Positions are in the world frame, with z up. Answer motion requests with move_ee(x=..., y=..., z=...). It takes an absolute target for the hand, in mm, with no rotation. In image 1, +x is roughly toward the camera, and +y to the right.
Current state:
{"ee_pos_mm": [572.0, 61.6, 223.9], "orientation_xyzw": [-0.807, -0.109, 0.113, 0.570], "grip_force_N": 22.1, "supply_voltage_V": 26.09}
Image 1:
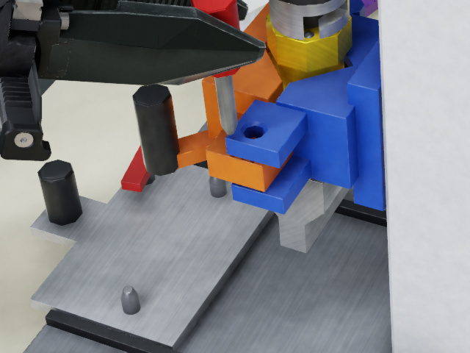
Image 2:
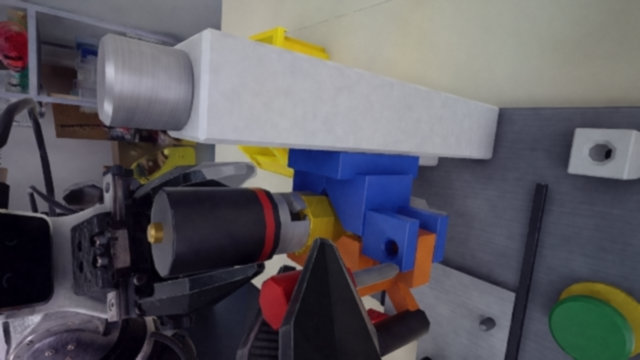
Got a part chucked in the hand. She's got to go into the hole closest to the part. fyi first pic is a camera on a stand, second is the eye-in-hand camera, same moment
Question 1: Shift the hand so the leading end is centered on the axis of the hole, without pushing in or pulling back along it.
move_ee(x=569.0, y=69.9, z=223.9)
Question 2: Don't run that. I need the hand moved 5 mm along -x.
move_ee(x=567.0, y=61.6, z=223.9)
